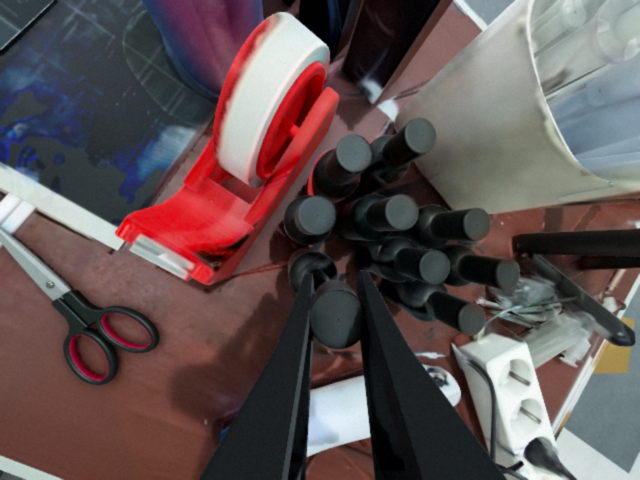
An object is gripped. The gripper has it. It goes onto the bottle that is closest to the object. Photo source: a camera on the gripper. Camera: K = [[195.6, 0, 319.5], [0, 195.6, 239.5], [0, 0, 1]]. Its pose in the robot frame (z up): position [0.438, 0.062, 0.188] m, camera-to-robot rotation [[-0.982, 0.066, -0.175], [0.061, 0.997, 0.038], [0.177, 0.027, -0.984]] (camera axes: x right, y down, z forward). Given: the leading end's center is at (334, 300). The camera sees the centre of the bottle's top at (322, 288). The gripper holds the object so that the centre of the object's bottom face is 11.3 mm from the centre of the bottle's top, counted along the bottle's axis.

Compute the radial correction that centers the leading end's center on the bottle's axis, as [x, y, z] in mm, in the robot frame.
[3.8, -3.3, 0.0]
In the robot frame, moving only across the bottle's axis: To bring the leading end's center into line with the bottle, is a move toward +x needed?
Yes
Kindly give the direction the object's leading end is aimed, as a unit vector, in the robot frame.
[-0.20, 0.10, -0.97]
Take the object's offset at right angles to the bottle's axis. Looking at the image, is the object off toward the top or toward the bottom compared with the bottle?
It's off toward the bottom of the image.
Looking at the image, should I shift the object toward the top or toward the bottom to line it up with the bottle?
Shift it toward the top of the image.
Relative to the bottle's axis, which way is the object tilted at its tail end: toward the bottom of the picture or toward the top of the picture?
Up
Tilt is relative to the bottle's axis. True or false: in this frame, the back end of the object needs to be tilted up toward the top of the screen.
False
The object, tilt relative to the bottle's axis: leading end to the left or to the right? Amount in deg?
Right, 11.8 degrees
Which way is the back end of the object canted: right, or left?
It's canted left.
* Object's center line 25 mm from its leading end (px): (337, 316)
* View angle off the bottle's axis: 18.9 degrees
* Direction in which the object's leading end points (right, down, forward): [0.03, 0.06, 1.00]
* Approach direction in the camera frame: [-0.18, -0.03, 0.98]
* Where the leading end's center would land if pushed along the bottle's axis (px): (329, 293)
